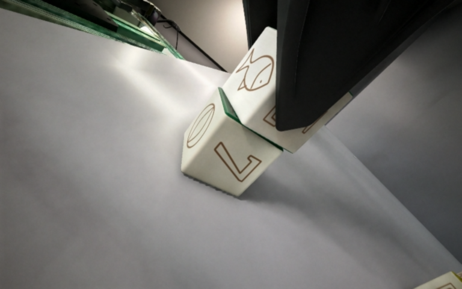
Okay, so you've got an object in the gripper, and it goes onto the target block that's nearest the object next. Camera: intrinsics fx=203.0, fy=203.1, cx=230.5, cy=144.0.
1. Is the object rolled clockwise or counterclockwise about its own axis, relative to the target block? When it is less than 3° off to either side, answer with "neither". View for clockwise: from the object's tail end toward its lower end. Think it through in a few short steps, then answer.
Across its lower end, its midline runs from x=228, y=104 to x=277, y=134
Matched to the target block, that would run from x=227, y=101 to x=279, y=137
So it's rolled about 9° counterclockwise
=> Counterclockwise

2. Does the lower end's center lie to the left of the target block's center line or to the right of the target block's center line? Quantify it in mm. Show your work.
Lower end at x=255, y=120, target block at x=249, y=116
Gap along the axis ≈ 0.2 mm
Pushed straight on, it lands at x=255, y=121
Its miss has a component of 7.7 px right
Scale that way ≈ 2.37 px/mm
Offset = 7.7 / 2.37 = 3.2 mm
=> 3.2 mm right

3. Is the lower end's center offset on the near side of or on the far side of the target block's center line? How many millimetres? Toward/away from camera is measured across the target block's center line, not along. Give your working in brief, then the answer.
Lower end at x=255, y=120, target block at x=249, y=116
Gap along the axis ≈ 0.2 mm
Pushed straight on, it lands at x=255, y=121
Its miss has a component of 0.0 px to the near side
Scale that way ≈ 0.5 px/mm
Offset = 0.0 / 0.5 = 0.0 mm
=> 0.0 mm

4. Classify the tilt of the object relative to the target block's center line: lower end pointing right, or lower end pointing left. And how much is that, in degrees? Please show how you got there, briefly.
Lower end at x=255, y=120
10 mm back along its center line: x=271, y=102
If it were straight, that would be at x=271, y=102
The difference has a component of 0.1 px left
At about 2.48 px/mm, that's 0.1 / 2.48 = 0.0 mm
Its tail end leans asin(0.0 / 10) = 0° that way
=> 0°
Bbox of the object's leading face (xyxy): [220, 88, 294, 155]
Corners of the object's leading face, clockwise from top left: x=220, y=88, x=265, y=117, x=294, y=155, x=240, y=125
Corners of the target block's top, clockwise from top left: x=217, y=84, x=264, y=118, x=286, y=152, x=225, y=112
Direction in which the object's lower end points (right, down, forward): [-0.61, 0.71, 0.37]
